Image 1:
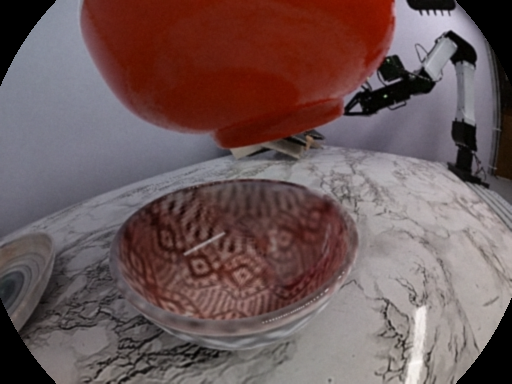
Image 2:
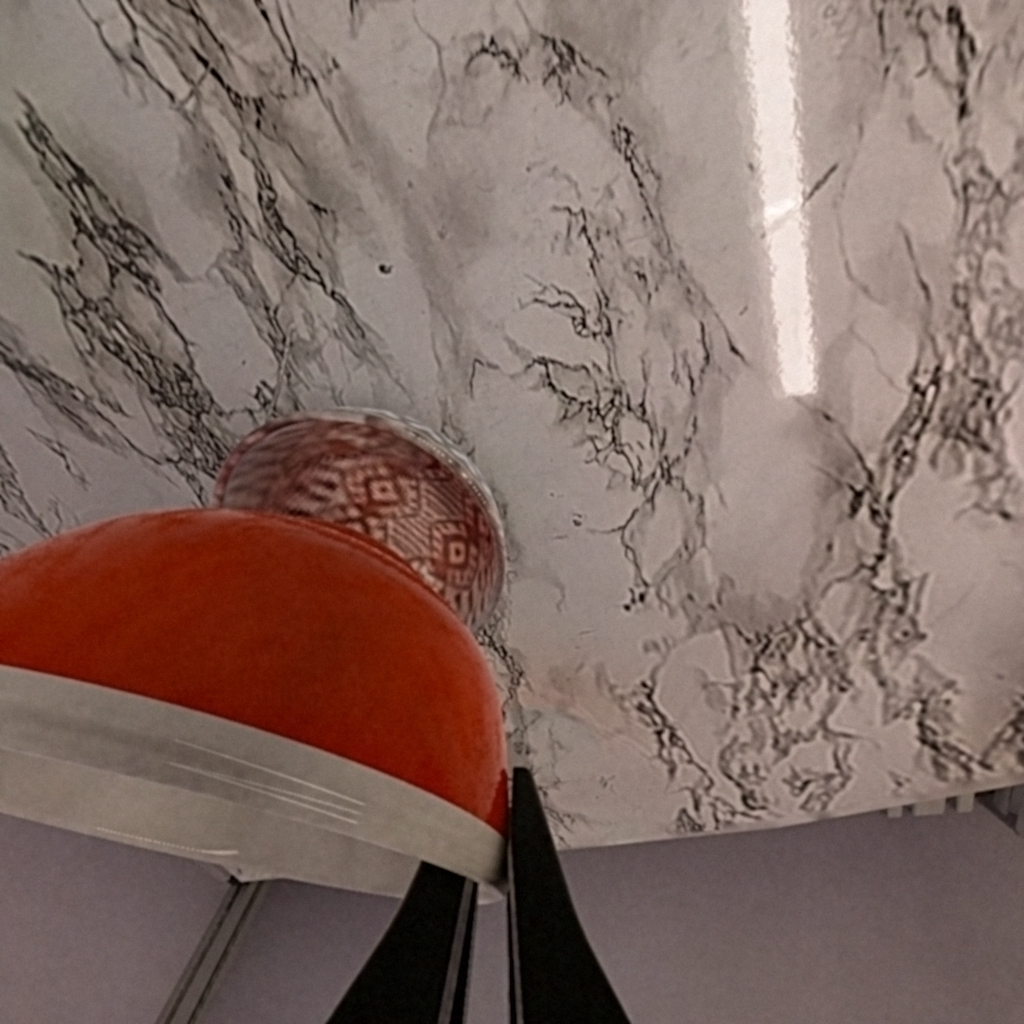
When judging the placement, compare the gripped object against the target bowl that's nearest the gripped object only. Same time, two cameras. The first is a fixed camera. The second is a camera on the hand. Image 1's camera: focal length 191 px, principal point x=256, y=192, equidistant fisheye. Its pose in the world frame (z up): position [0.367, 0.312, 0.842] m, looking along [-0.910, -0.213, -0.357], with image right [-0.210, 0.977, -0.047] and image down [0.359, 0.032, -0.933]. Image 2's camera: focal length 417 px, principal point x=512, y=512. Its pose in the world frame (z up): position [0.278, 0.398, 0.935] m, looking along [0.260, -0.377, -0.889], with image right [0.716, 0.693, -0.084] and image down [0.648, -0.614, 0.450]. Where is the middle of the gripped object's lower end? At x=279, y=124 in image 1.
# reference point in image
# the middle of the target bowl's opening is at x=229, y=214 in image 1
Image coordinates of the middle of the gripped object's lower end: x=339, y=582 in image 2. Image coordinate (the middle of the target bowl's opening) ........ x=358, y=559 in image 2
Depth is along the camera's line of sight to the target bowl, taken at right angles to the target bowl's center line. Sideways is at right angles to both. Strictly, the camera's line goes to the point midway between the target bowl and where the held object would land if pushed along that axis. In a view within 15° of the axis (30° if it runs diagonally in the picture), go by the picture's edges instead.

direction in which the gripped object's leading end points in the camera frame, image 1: [0.31, 0.85, 0.43]
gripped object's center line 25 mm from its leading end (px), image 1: x=260, y=67
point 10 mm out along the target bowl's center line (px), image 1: x=226, y=195
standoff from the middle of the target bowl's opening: 40.8 mm
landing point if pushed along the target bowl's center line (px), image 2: x=387, y=517
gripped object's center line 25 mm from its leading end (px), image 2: x=295, y=662
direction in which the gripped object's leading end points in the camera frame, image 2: [0.13, -0.68, 0.72]
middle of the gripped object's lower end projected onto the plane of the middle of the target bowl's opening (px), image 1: x=280, y=214
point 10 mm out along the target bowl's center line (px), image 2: x=347, y=573
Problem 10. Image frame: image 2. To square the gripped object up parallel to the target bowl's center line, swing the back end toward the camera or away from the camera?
toward
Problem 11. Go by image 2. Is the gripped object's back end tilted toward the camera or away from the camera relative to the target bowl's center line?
away
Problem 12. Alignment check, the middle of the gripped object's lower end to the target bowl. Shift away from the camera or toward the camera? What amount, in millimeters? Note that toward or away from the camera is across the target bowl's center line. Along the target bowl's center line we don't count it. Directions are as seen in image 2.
24.7 mm away
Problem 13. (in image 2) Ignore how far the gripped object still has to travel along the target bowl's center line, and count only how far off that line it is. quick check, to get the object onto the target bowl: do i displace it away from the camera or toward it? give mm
away from the camera, 24.7 mm
